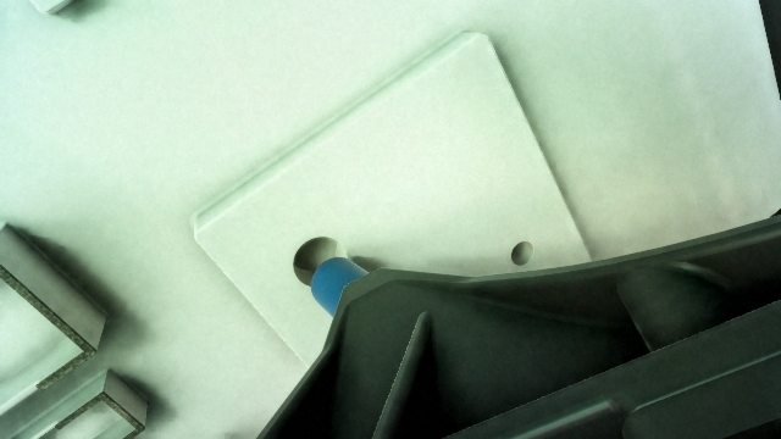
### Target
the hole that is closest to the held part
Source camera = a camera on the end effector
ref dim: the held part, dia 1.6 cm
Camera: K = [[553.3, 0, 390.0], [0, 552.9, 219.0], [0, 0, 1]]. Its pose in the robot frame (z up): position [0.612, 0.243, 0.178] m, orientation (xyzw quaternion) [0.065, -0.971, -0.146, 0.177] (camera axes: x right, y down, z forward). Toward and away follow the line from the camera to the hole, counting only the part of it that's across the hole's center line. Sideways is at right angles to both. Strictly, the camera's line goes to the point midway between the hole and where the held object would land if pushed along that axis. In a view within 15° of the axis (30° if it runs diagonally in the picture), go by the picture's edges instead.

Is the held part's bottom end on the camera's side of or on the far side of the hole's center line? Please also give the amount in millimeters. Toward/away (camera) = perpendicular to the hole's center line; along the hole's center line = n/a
Far side, 3.8 mm
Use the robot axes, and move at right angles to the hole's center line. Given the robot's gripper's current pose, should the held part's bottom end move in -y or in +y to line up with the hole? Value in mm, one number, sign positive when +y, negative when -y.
-2.6
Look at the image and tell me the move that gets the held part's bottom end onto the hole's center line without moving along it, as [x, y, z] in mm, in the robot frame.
[3.0, -2.6, 0.0]
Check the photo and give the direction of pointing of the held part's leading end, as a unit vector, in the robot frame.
[0.11, 0.12, -0.99]
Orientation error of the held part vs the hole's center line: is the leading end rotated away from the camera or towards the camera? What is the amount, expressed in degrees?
Away, 2°
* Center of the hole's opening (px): (320, 262)
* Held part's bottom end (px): (335, 282)
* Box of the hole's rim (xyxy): [293, 237, 346, 287]
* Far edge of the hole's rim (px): (332, 283)
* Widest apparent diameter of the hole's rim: 55 px
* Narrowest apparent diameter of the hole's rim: 48 px
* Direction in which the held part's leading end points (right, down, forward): [-0.45, -0.19, 0.87]
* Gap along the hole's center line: 9.1 mm
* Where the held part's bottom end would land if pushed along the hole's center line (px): (328, 270)
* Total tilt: 10°
